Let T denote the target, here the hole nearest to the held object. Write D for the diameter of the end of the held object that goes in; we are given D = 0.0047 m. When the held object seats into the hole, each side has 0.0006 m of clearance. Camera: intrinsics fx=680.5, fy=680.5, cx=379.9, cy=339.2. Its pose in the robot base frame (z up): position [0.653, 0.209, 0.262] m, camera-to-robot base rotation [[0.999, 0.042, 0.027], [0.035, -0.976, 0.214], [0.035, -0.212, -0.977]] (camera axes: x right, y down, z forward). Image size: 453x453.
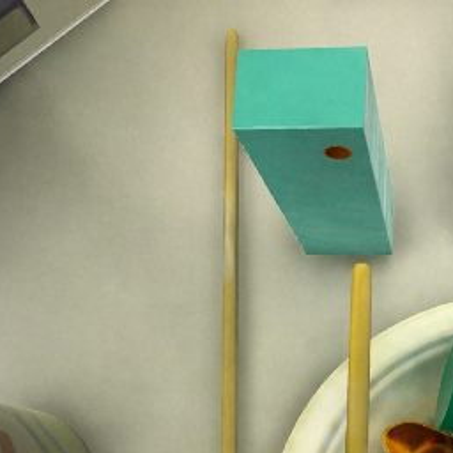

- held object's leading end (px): (362, 265)
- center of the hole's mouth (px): (337, 152)
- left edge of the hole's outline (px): (325, 152)
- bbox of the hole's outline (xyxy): [325, 146, 350, 158]
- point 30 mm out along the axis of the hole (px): (331, 271)
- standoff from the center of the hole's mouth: 28.9 mm
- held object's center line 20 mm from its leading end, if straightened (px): (358, 351)
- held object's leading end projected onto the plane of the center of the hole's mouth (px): (367, 149)

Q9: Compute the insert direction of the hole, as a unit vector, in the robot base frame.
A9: [0.00, 1.00, 0.00]

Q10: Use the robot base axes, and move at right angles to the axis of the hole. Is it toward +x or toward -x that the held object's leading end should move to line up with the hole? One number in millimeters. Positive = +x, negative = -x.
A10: -7.0

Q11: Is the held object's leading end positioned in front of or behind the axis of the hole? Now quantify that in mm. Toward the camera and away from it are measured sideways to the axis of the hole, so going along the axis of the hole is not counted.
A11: in front, 2.5 mm

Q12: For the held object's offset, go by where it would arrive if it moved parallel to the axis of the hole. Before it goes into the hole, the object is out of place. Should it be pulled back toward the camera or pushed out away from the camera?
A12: Pushed out

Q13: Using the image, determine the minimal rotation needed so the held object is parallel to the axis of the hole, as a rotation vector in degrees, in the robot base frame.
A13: [1, 0, -1]

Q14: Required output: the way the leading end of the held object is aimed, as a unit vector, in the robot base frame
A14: [-0.01, 1.00, -0.02]

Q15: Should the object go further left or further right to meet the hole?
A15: left

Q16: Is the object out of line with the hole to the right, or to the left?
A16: right
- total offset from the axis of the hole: 7.4 mm
